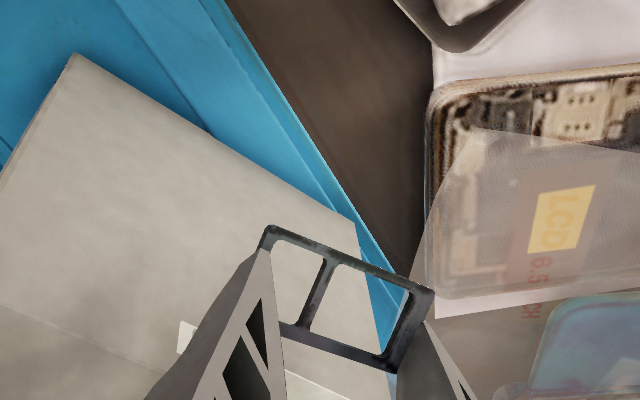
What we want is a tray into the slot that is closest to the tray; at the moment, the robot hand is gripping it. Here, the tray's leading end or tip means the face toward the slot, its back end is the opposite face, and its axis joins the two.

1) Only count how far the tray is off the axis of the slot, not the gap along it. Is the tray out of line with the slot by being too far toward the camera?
Yes

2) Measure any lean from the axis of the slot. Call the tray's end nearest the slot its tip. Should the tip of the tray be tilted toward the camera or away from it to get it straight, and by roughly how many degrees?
Away from the camera, 20°

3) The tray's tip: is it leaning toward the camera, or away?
toward

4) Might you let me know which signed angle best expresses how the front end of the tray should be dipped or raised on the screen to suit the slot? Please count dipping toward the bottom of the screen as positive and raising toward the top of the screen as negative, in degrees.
-22°

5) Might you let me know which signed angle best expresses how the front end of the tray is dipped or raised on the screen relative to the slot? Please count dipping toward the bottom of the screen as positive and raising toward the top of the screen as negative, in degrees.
+22°

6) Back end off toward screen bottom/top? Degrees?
Toward screen top, 22°
